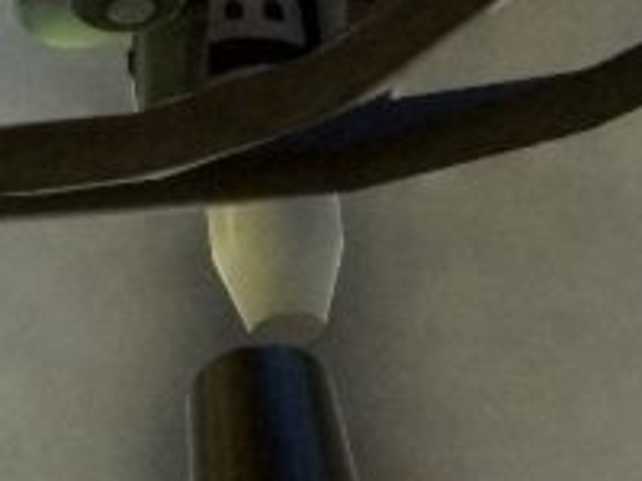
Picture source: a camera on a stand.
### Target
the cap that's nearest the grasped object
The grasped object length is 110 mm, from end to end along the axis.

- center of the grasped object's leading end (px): [287, 330]
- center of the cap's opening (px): [259, 388]
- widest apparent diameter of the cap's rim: 137 px
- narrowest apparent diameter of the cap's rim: 83 px
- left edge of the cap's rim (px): [190, 398]
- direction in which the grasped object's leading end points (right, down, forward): [0.12, 0.90, -0.42]
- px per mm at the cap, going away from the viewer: 5.7
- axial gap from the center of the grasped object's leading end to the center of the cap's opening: 6.1 mm
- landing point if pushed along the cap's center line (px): [294, 374]
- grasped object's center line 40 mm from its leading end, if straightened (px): [246, 62]
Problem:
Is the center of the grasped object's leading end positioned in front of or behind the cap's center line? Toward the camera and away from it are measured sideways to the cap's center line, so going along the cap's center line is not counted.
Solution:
in front
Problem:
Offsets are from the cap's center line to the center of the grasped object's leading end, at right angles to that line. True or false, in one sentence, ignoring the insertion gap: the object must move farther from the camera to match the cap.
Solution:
True, it must move farther from the camera.
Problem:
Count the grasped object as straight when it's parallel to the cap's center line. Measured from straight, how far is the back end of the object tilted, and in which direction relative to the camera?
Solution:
12°, toward the camera
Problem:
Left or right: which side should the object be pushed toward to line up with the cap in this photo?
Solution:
left
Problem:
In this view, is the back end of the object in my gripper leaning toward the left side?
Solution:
No
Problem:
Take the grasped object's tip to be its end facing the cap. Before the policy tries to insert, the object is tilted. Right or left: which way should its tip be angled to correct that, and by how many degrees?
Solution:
Right, 2 degrees
